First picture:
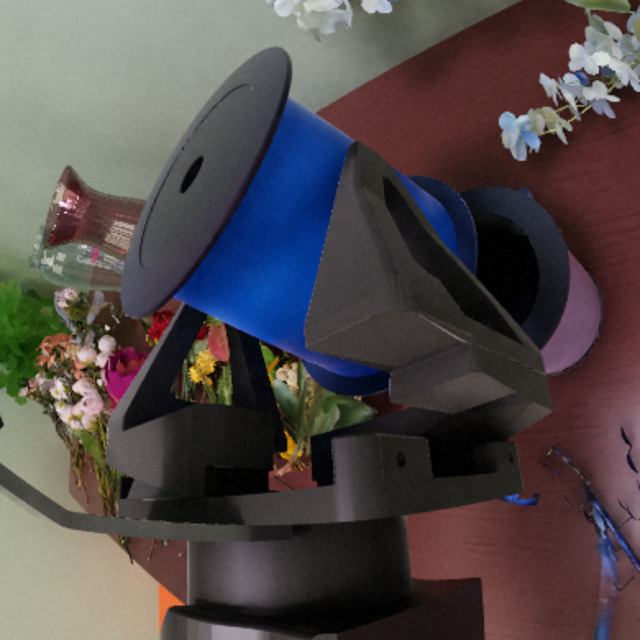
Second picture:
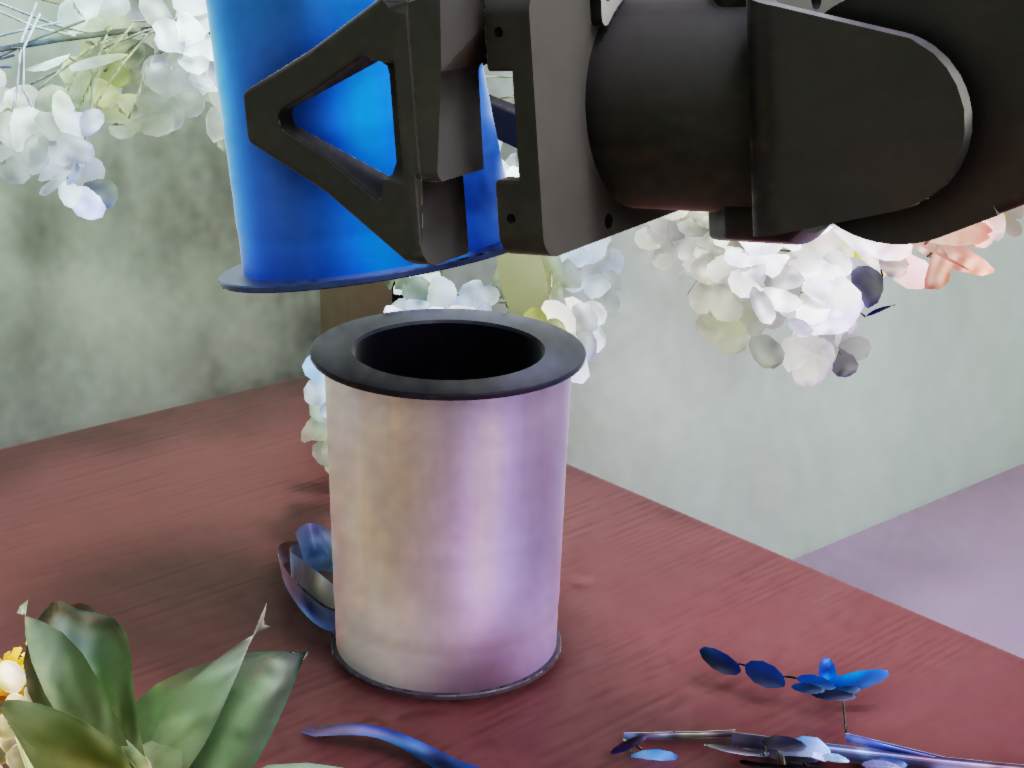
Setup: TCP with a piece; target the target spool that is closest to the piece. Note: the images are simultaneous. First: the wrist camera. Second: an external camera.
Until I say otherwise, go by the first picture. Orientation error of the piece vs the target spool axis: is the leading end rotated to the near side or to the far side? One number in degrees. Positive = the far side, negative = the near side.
-8
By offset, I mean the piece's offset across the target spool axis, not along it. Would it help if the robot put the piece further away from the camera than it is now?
No
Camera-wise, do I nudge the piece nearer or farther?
nearer
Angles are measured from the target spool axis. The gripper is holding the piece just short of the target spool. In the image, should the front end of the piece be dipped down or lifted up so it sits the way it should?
up
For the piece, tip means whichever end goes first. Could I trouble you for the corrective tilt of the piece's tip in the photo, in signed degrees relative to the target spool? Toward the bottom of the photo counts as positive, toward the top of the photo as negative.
-9°
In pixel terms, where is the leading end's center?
[375, 280]
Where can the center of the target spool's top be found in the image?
[473, 280]
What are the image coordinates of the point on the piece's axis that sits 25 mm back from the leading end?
[331, 254]
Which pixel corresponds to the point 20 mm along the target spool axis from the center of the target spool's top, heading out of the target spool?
[451, 270]
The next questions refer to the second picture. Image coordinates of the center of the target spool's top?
[448, 348]
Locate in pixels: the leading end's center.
[380, 257]
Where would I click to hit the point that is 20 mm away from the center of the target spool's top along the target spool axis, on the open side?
[448, 287]
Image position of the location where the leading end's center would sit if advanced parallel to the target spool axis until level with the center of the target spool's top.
[381, 367]
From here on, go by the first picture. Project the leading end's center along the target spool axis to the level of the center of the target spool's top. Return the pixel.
[421, 295]
